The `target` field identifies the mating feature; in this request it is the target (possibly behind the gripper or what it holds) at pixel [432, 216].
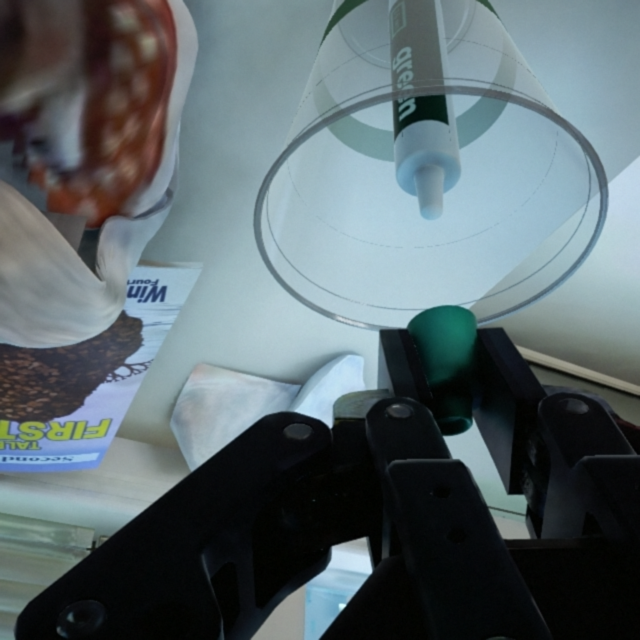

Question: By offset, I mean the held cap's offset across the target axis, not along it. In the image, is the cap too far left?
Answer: Yes
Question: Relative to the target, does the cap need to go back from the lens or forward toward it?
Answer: Forward toward the lens, 7.1 mm.
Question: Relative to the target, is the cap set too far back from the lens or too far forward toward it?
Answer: Too far back from the lens, 7.1 mm.
